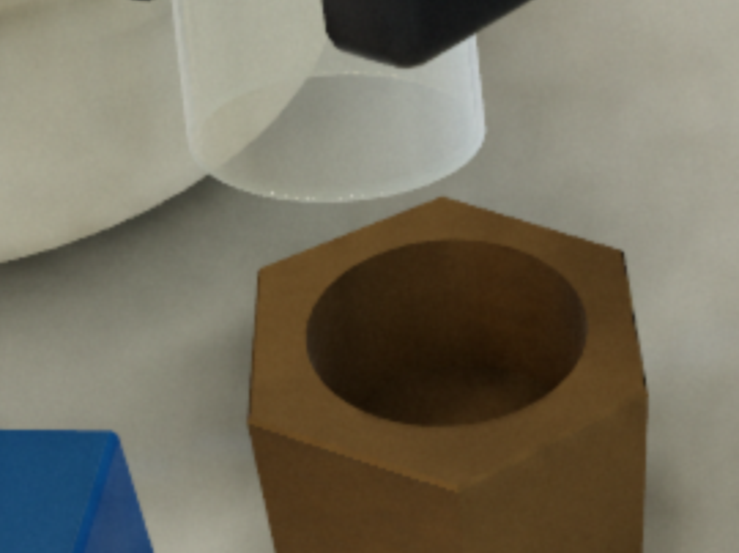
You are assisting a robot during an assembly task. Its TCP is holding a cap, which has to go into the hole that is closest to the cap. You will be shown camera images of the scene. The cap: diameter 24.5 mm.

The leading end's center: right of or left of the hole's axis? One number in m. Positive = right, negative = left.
-0.0079
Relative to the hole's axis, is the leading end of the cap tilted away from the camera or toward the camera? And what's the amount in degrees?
9 degrees toward
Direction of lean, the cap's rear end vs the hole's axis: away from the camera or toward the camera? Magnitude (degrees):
9 degrees away
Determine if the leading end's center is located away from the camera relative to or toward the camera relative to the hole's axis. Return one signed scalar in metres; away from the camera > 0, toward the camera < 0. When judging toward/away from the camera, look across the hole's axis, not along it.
-0.0031
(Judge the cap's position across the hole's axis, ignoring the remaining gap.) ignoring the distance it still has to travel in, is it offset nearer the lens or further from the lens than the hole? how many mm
nearer the lens, 3.1 mm
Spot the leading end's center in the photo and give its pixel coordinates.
(340, 132)
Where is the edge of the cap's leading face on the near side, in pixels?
(344, 202)
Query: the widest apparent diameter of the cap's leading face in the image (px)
297
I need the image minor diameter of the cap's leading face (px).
130
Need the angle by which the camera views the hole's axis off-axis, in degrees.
47
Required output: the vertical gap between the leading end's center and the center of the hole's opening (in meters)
0.0270
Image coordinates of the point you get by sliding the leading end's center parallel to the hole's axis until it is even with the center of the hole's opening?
(370, 356)
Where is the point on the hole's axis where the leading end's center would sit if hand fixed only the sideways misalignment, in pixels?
(430, 106)
